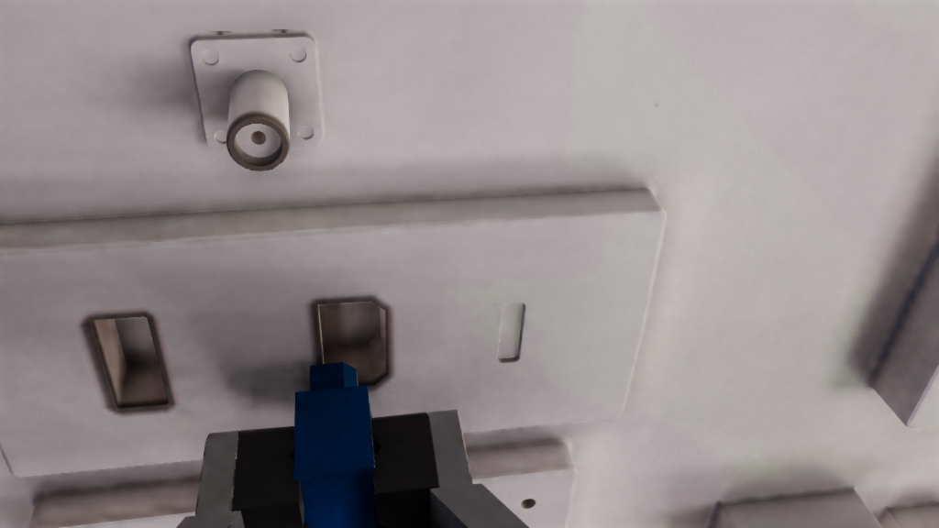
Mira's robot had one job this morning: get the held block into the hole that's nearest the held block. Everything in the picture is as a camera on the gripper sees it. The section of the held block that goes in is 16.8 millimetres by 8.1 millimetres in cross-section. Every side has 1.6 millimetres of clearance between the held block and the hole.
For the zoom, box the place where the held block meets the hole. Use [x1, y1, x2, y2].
[180, 188, 520, 528]
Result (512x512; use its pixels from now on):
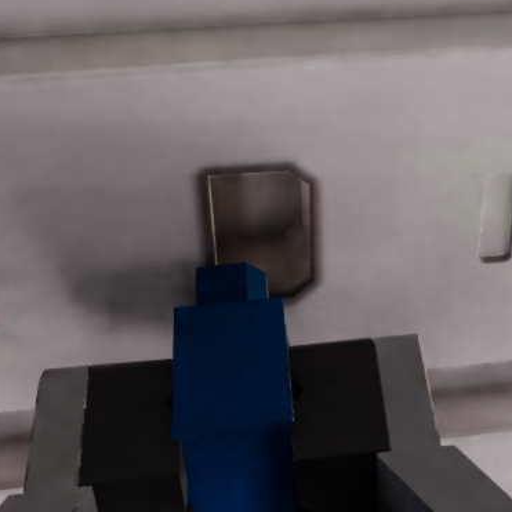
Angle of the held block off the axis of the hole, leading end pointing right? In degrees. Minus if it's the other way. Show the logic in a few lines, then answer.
Leading end at (237, 313)
20 mm back along its center line: (243, 447)
If it were straight, that would be at (246, 447)
The difference has a component of 3.1 px left
At about 9.47 px/mm, that's 3.1 / 9.47 = 0.3 mm
Its tail end leans asin(0.3 / 20) = 1° that way, so its leading end points right
Answer: 1
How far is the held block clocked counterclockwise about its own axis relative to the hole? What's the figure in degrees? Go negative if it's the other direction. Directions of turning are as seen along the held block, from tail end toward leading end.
3
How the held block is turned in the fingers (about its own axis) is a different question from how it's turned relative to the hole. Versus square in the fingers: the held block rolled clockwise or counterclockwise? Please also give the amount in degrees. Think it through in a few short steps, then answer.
Across its leading end, its midline runs from (204, 317) to (270, 309)
Square in the fingers, that would run from (204, 316) to (270, 310)
So it's rolled about 2° counterclockwise
Answer: Counterclockwise, 2°
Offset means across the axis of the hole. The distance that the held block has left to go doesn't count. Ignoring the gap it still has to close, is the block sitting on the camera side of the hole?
No
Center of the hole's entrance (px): (262, 238)
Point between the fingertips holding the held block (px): (239, 380)
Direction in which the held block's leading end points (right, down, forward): [-0.16, -0.59, 0.79]
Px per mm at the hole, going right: 8.7
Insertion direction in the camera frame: [-0.17, -0.59, 0.79]
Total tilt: 1°
